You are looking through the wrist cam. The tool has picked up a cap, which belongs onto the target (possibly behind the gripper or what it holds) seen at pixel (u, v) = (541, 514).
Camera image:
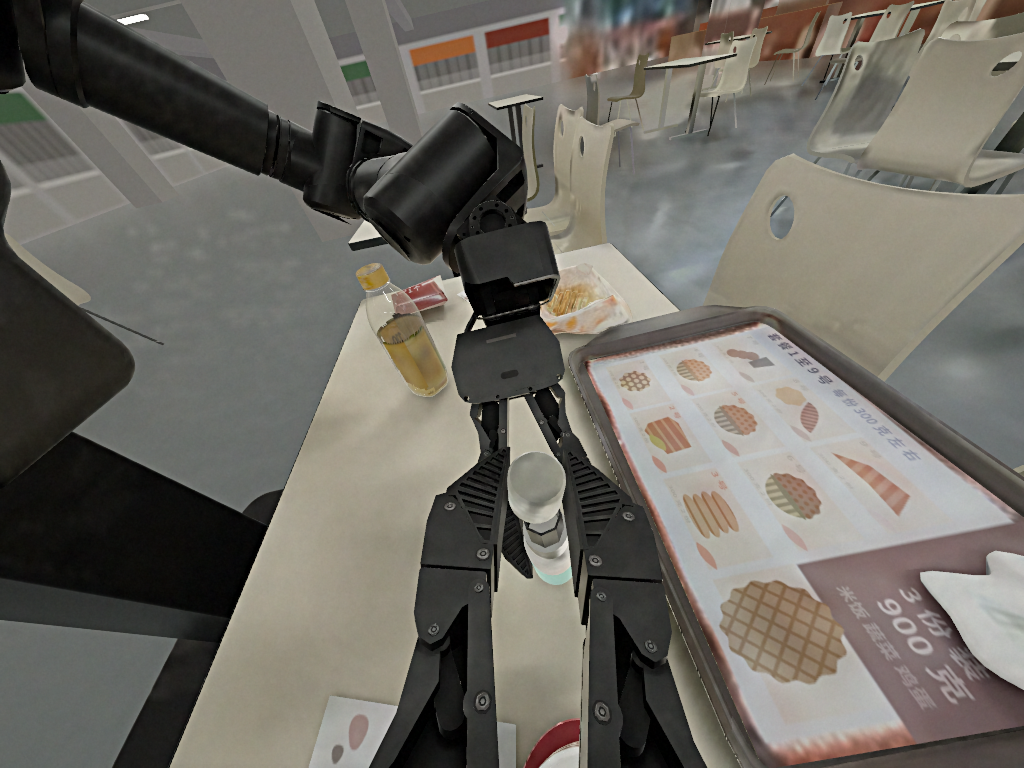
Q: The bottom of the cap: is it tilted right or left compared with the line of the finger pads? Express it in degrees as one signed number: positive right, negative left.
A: 0

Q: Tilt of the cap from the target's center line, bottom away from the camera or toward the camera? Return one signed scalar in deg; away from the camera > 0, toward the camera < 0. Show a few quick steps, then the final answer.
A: If it were straight, the cap would be seen about 25° from end-on
It's seen about 22° from end-on
Its rear end leans 25 - 22 = 3° toward the camera, so its bottom points away from the camera
So: +3

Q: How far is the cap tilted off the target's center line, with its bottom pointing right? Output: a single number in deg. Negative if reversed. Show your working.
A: Bottom at (534, 495)
20 mm back along its center line: (536, 480)
If it were straight, that would be at (529, 479)
The difference has a component of 5.8 px right
At about 1.9 px/mm, that's 5.8 / 1.9 = 3.1 mm
Its rear end leans asin(3.1 / 20) = 9° that way, so its bottom points left
So: -9

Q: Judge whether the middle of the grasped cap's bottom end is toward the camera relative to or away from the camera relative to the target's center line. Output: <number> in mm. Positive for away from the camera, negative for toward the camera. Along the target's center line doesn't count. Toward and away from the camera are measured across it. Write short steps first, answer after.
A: Bottom at (534, 495), target at (541, 514)
Gap along the axis ≈ 20.2 mm
Pushed straight on, it lands at (539, 509)
Its miss has a component of 4.7 px away from the camera
Scale that way ≈ 1.64 px/mm
Offset = 4.7 / 1.64 = 2.9 mm
So: +2.9

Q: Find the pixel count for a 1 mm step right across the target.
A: 1.6

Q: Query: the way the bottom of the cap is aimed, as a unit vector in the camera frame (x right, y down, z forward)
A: [0.02, 0.67, 0.74]

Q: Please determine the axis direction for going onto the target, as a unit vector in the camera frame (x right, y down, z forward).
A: [0.18, 0.68, 0.71]

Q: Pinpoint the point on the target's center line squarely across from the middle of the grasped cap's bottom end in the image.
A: (537, 500)
